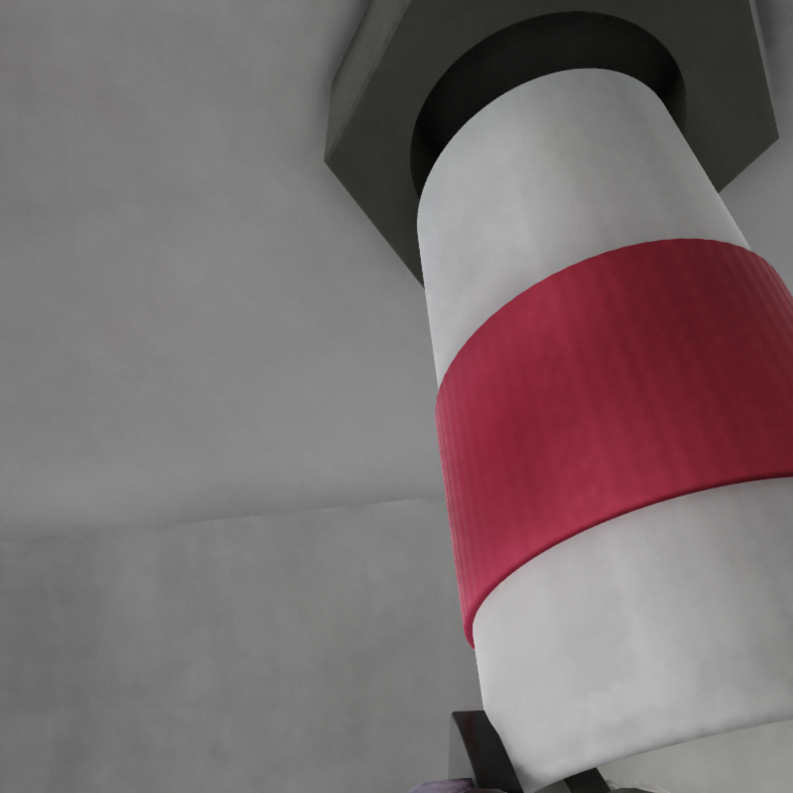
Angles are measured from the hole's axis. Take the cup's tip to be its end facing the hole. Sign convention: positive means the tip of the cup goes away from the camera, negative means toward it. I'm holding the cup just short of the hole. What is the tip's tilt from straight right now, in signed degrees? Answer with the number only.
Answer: 2
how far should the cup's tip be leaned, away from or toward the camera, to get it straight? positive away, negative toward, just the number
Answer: -2°
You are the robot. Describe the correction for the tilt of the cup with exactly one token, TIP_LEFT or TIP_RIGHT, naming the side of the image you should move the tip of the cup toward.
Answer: TIP_RIGHT
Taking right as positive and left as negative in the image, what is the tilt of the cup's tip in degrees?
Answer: -12°
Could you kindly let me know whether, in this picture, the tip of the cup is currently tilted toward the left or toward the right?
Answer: The tip is tilted toward the left.
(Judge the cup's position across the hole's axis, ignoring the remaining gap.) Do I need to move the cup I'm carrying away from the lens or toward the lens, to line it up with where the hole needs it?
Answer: I need to move it toward the lens.
